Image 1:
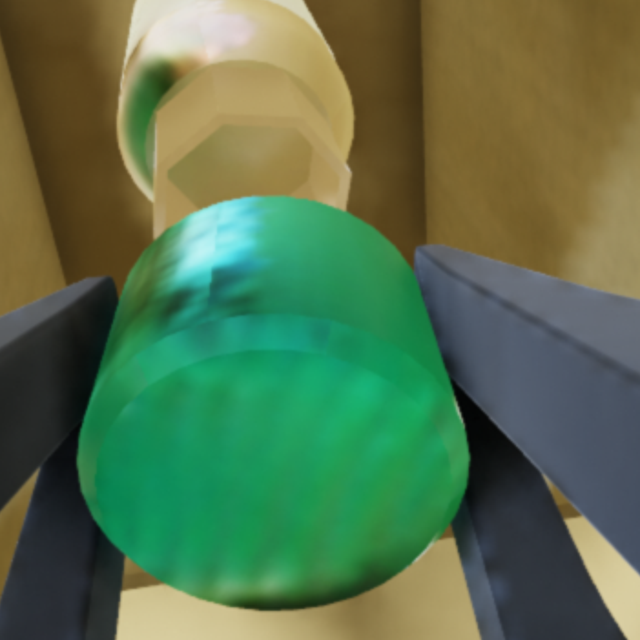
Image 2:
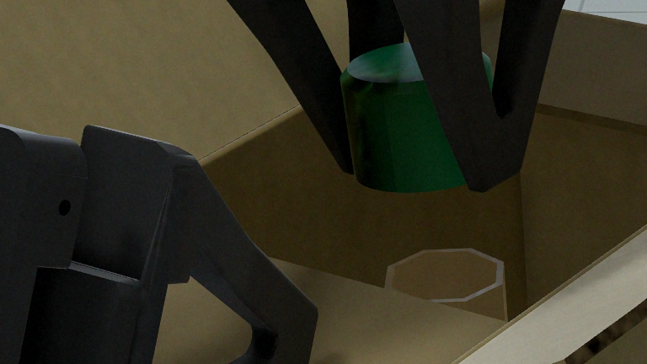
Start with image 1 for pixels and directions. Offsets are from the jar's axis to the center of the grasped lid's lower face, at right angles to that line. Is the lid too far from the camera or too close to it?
Too far from the camera, by 2 mm.
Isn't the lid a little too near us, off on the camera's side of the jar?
No
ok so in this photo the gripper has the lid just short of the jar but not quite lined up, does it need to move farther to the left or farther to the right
farther to the right
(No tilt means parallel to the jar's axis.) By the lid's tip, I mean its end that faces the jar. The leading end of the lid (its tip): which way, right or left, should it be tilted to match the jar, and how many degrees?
Left, 5°
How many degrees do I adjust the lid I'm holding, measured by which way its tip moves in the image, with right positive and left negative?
-5°
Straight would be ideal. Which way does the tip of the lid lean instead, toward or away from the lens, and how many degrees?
Away from the lens, 2°
